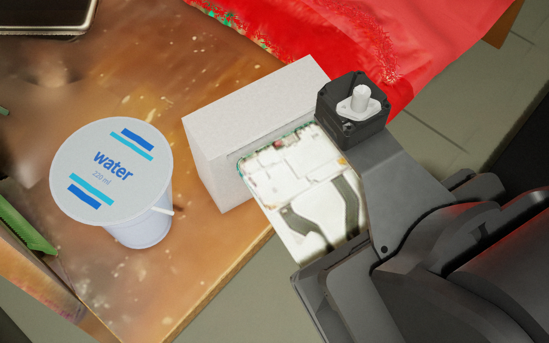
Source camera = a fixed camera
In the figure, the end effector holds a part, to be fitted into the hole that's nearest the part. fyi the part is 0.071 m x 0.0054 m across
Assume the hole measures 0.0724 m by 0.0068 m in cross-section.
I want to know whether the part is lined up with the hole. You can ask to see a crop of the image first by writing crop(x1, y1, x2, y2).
crop(190, 30, 420, 260)
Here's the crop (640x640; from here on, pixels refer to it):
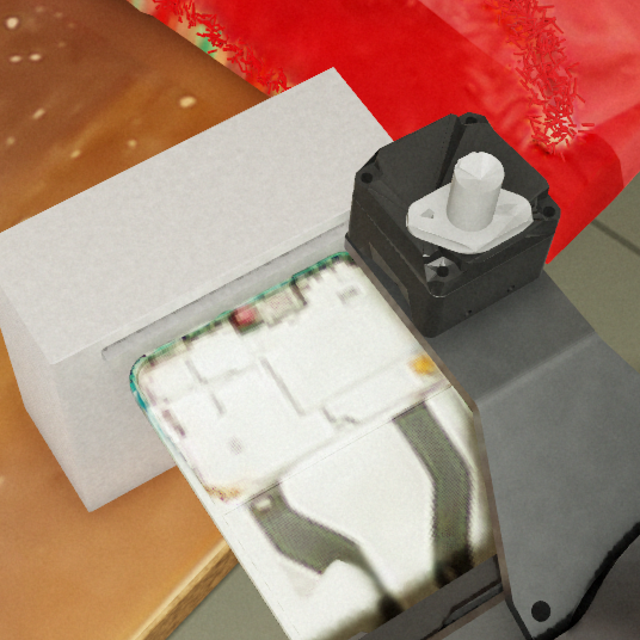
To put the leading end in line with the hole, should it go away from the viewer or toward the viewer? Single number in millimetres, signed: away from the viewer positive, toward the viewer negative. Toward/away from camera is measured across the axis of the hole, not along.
-9
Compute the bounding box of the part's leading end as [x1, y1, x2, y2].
[129, 245, 345, 369]
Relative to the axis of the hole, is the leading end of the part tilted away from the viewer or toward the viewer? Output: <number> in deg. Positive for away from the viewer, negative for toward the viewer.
-3.5
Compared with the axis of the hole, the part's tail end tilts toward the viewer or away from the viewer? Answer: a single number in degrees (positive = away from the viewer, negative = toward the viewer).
3.5
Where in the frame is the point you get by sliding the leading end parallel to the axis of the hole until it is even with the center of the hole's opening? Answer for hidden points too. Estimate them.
(237, 303)
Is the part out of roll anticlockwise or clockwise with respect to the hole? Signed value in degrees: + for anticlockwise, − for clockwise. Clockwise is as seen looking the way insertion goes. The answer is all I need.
-0.7
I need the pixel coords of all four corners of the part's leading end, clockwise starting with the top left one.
(129, 360), (345, 245), (343, 256), (130, 369)
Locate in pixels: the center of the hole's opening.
(229, 289)
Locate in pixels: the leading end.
(239, 306)
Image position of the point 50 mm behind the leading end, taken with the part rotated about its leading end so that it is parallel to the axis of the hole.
(346, 458)
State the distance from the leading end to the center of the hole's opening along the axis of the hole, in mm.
1 mm
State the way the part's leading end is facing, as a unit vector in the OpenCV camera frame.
[-0.52, -0.78, 0.35]
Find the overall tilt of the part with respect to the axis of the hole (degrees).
3.6 degrees
